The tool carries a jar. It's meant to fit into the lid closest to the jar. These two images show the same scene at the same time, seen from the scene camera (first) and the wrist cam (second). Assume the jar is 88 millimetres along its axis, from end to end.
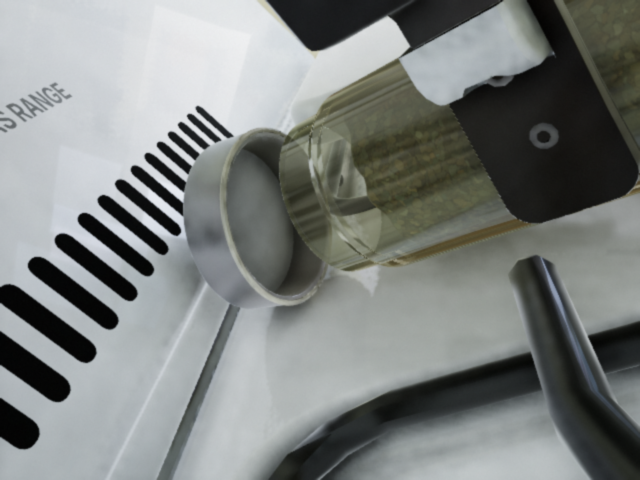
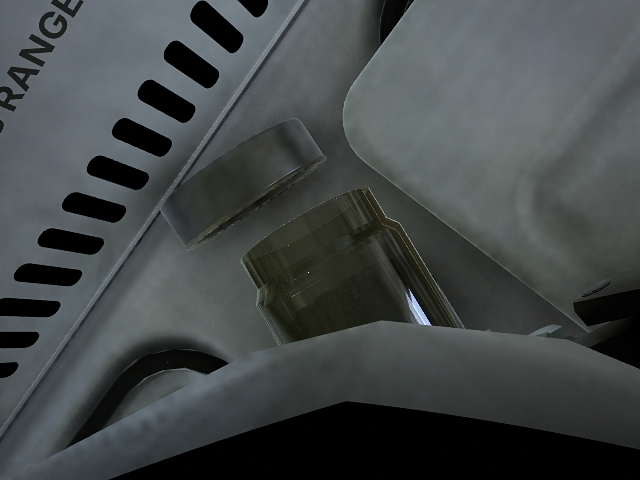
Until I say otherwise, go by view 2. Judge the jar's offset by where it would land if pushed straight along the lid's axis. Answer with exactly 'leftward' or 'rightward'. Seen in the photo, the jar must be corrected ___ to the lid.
leftward
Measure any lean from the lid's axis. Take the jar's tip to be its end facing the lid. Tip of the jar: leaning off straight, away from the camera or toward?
Away
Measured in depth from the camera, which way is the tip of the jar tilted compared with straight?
Away from the camera
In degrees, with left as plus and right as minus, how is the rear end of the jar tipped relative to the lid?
+4°
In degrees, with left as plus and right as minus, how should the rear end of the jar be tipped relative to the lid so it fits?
-4°
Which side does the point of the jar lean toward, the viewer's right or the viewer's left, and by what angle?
The viewer's right, 4°
